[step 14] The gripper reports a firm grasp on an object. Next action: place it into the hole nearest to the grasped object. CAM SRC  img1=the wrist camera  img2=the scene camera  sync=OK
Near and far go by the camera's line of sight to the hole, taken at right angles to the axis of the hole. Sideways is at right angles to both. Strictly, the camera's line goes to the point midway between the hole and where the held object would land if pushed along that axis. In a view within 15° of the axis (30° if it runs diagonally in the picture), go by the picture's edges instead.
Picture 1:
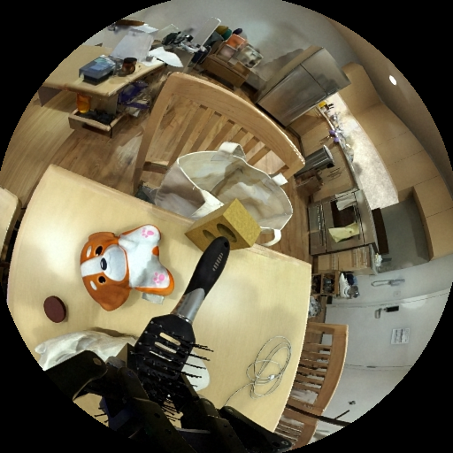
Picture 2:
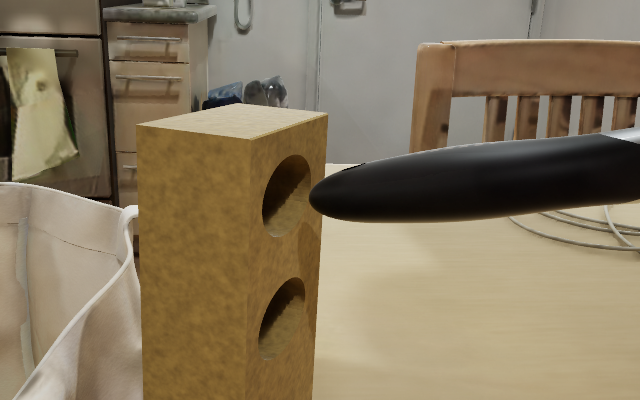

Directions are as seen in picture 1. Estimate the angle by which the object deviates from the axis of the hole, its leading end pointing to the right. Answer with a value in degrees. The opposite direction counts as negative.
-5.6
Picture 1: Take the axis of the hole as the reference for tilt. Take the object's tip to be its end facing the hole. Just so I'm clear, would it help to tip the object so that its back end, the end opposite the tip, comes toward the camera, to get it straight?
No
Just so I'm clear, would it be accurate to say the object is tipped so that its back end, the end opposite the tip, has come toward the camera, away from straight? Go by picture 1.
Yes
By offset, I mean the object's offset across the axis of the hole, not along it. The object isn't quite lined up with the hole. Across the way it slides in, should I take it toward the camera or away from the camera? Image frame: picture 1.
toward
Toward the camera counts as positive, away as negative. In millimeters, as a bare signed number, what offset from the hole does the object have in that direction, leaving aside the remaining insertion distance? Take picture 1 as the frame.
-2
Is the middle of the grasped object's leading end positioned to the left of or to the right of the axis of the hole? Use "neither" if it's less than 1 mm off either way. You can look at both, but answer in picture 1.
Right
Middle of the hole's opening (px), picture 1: (226, 233)
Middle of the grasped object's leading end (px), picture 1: (225, 238)
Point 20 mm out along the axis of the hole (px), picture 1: (218, 245)
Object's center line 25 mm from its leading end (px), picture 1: (218, 252)
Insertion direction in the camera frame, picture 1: [0.50, -0.67, 0.55]
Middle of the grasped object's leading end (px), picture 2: (310, 198)
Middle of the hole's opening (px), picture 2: (288, 195)
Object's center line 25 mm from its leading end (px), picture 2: (395, 189)
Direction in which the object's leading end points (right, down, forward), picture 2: [-0.92, 0.09, 0.38]
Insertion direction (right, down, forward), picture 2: [-0.93, -0.15, 0.33]
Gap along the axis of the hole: 5 mm
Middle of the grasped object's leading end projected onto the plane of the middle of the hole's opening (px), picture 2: (293, 195)
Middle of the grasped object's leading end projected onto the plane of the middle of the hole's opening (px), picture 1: (228, 235)
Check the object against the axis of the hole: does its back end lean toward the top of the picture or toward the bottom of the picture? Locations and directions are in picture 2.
Up
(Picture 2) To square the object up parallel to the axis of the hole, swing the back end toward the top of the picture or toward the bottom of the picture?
Down
